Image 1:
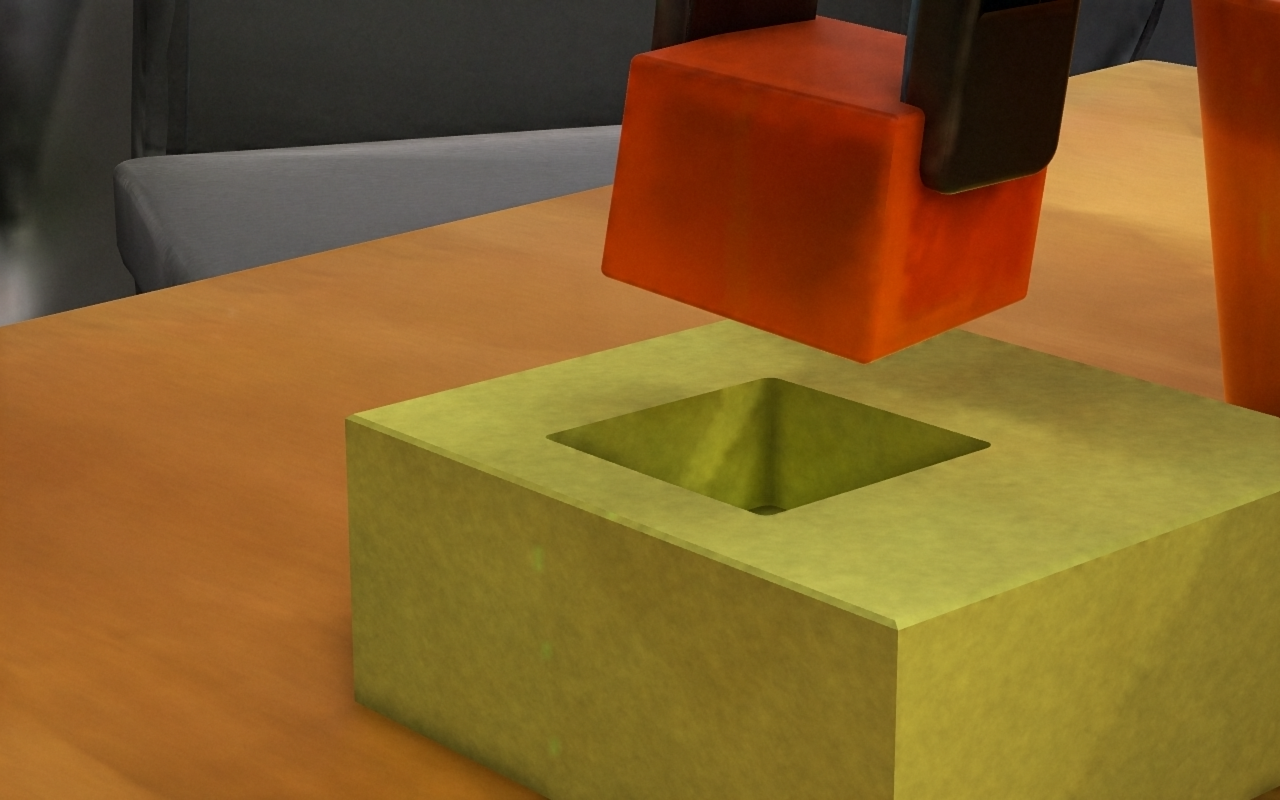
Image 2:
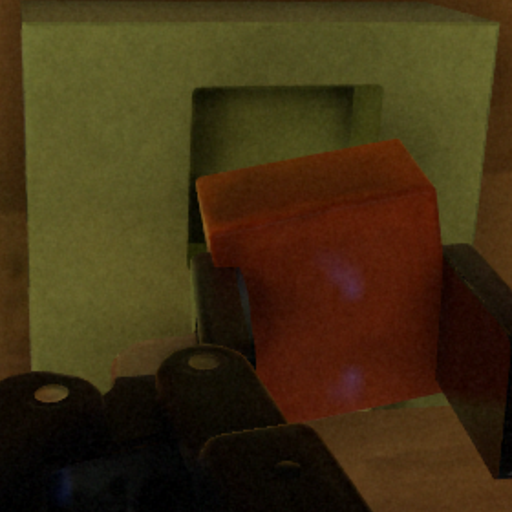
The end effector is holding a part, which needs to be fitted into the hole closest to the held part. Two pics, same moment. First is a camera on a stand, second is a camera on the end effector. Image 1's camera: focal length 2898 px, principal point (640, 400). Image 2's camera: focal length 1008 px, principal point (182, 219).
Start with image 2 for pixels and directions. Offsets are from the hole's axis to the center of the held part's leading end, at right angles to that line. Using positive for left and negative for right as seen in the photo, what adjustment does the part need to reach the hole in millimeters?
+0.9 mm
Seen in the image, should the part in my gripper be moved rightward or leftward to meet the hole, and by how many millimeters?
Leftward, 0.9 mm
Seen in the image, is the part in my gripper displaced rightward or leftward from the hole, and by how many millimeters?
Rightward, 0.9 mm
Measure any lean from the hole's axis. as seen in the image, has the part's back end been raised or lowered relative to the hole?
it's been lowered.
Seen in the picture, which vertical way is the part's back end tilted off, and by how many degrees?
Down, 2.0°
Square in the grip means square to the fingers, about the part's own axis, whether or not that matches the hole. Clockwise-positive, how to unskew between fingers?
+9.3°
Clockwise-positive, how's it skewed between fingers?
-9.3°
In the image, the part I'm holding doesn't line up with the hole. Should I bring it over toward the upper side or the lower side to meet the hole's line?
upper
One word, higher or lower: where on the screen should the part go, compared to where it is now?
higher
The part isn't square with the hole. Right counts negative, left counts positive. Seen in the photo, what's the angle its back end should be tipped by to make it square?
-7.0°
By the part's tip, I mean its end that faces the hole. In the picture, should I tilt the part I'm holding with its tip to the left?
Yes
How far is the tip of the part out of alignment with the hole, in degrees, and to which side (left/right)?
7.0 degrees, right
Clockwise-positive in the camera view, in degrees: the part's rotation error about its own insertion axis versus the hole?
-12.1°
